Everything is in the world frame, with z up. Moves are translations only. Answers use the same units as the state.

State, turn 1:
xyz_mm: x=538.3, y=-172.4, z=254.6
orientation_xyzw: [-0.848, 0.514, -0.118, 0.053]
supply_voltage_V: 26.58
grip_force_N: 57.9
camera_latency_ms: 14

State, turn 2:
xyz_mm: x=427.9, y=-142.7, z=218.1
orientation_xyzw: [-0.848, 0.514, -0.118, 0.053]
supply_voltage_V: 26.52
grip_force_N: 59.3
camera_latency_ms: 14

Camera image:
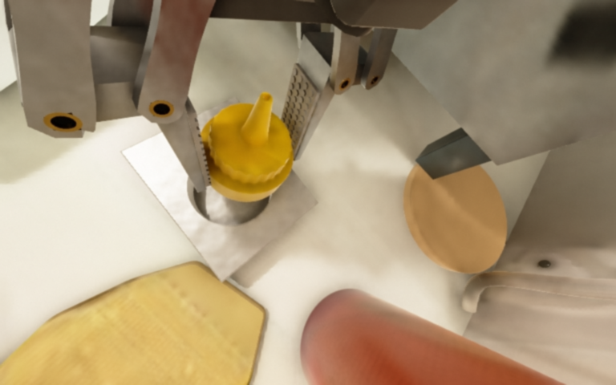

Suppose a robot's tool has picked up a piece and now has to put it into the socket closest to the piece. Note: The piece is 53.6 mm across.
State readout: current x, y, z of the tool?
x=427.9, y=-142.7, z=218.1

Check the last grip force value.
59.3 N

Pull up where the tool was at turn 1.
x=538.3, y=-172.4, z=254.6
